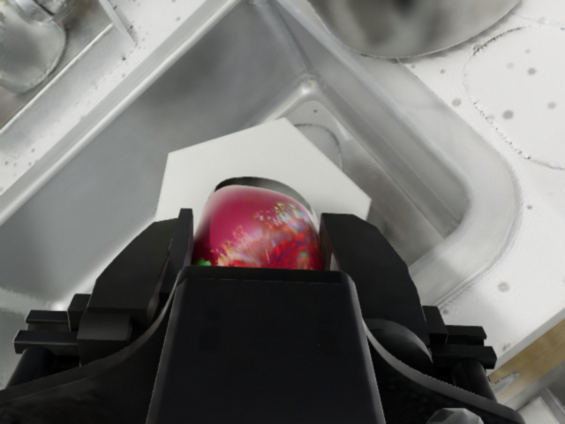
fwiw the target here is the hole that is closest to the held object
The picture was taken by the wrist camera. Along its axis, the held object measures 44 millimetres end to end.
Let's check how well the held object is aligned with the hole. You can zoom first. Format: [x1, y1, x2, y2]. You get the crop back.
[150, 90, 400, 340]
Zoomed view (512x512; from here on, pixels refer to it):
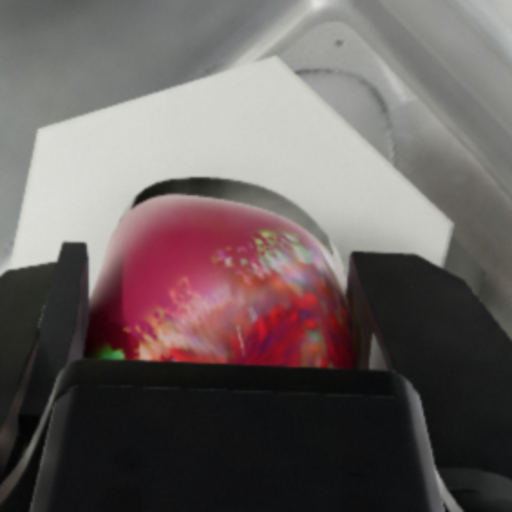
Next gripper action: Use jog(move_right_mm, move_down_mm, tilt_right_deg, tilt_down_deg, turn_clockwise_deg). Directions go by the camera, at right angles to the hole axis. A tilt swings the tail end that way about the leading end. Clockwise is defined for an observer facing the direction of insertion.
jog(0.2, 0.2, -1, 1, 0)
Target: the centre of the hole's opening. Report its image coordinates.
(221, 296)
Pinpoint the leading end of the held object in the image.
(218, 320)
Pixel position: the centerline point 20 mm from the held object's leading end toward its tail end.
(218, 345)
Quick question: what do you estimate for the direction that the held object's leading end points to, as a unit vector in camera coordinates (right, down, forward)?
[-0.04, -0.11, 0.99]
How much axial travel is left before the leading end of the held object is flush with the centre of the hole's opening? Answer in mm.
Unclear from nearly end-on: about 19 to 40 mm. A look from the side would settle it.
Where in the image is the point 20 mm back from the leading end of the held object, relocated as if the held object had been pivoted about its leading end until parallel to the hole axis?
(216, 348)
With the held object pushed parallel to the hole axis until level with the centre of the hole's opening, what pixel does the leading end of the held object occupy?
(220, 294)
